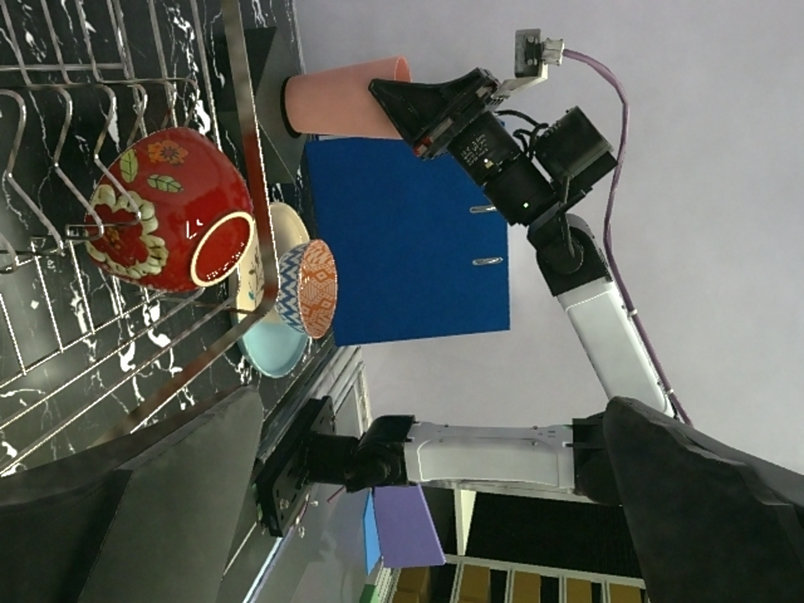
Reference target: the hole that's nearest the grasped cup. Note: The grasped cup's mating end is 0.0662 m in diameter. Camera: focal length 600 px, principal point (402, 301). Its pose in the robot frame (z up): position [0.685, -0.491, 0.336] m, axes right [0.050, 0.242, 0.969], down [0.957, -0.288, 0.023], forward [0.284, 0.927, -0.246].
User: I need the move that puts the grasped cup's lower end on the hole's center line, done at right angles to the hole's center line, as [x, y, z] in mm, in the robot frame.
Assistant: [3.6, -6.0, 0.0]
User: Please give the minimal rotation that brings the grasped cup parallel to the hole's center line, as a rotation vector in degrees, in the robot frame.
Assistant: [0, 0, 0]
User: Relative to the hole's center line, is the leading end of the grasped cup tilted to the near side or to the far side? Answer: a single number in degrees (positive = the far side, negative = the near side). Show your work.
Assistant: If it were straight, the grasped cup would be seen about 66° from end-on
It's seen about 67° from end-on
Its rear end leans 67 - 66 = 1° to the far side, so its leading end points to the near side
=> -1
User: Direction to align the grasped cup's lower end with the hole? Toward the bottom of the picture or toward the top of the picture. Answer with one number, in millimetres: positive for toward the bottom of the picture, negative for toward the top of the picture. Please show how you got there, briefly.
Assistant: Leading end at (295, 104), hole at (293, 108)
Gap along the axis ≈ 0.7 mm
Pushed straight in, it lands at (294, 104)
Its miss has a component of 3.1 px toward the top of the picture
Scale that way ≈ 0.92 px/mm
Offset = 3.1 / 0.92 = 3.4 mm
=> 3.4
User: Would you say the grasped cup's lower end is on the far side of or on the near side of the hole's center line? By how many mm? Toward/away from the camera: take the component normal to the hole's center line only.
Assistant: Unclear from this view: probably between 4.0 mm to the far side and 19.0 mm to the far side. A closer look or another angle would help.
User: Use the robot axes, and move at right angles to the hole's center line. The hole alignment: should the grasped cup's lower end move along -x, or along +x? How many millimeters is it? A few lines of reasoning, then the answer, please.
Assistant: Move toward the bottom of the picture ≈ 3.4 mm, along [1.00, 0.04, 0.00]
Move to the far side ≈ -6.1 mm, along [-0.04, 1.00, 0.00]
x: 3.4 × 1.0 + -6.1 × -0.04 = 3.6 mm
=> 3.6 mm +x
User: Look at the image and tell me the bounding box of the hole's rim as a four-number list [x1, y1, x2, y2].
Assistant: [280, 76, 304, 138]
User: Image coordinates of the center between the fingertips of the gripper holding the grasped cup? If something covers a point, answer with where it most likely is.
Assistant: (379, 77)
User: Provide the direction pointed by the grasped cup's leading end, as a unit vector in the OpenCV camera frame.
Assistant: [-0.97, -0.03, 0.24]
